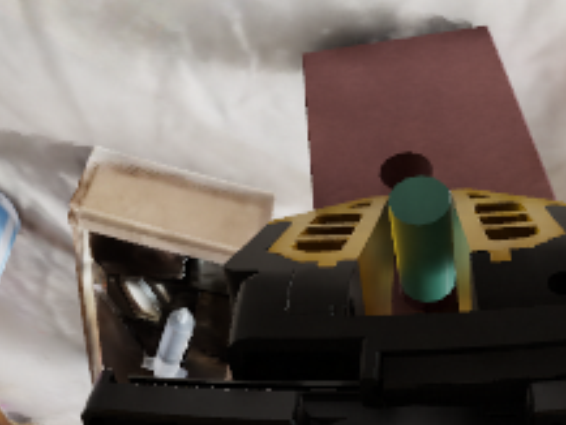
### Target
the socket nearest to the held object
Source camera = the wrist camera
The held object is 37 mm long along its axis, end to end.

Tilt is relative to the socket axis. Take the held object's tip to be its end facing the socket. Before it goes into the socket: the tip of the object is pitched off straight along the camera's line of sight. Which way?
Away from the lens
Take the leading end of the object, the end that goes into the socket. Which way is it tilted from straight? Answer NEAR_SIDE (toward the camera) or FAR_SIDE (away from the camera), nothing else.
FAR_SIDE
